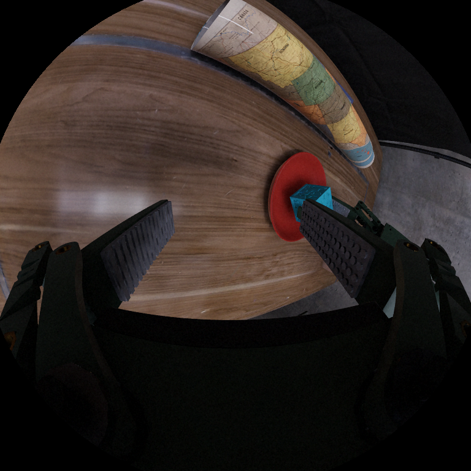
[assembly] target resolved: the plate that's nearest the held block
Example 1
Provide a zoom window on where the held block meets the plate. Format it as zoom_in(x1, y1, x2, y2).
zoom_in(230, 120, 390, 280)
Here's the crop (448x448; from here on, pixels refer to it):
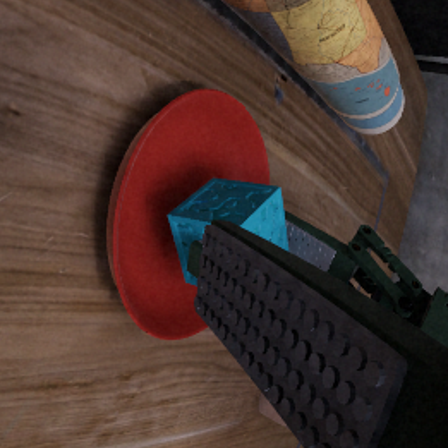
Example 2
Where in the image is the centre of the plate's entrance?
(207, 219)
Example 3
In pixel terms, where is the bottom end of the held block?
(200, 229)
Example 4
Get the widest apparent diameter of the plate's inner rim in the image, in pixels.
248 px
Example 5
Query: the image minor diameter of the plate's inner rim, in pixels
144 px
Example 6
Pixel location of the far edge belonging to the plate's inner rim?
(262, 237)
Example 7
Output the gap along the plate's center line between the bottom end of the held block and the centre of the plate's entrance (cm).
0.43 cm
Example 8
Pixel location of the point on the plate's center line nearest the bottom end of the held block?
(212, 221)
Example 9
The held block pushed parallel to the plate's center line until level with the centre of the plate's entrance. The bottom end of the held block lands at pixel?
(194, 228)
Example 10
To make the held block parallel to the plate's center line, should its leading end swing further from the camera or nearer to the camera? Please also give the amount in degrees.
nearer, 2°
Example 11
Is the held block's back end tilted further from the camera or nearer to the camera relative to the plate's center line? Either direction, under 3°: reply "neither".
neither
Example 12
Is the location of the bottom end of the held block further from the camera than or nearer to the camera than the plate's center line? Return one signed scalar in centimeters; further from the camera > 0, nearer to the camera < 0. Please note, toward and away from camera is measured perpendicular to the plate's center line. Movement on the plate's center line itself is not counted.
-1.17
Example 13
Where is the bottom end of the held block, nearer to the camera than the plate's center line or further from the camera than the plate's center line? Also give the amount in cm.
nearer, 1.17 cm
